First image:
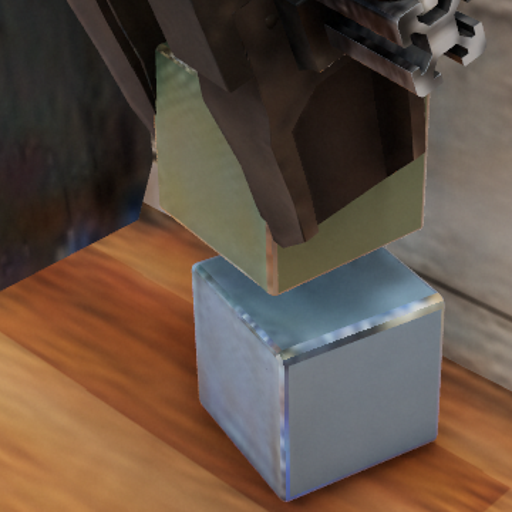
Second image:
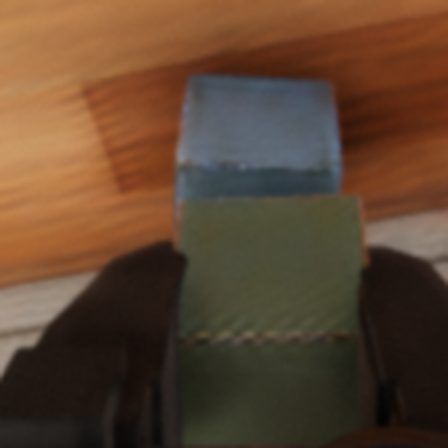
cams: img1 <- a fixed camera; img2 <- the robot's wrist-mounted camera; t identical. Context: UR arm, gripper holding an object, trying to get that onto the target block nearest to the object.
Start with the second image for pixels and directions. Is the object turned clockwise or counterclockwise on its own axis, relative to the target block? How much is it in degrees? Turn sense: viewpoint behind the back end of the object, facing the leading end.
counterclockwise, 7°
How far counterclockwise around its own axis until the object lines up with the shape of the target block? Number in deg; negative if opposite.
-7
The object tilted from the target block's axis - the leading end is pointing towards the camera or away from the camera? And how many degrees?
0°
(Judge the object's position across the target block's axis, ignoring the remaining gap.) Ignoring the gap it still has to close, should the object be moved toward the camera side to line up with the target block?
No
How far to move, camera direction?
2.1 mm away from the camera.
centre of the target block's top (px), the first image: (315, 278)
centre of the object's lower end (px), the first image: (290, 218)
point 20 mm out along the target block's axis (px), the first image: (314, 168)
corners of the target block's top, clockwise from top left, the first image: (188, 260), (344, 208), (448, 296), (281, 359)
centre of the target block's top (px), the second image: (254, 231)
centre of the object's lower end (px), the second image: (273, 263)
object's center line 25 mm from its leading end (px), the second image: (271, 386)
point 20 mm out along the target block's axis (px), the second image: (251, 317)
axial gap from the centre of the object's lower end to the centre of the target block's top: 9.9 mm
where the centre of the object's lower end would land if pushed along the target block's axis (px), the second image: (274, 223)
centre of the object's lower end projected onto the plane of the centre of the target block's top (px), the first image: (291, 271)
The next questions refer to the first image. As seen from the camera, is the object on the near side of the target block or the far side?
far
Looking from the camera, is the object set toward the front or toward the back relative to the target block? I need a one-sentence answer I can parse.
It is set toward the back.
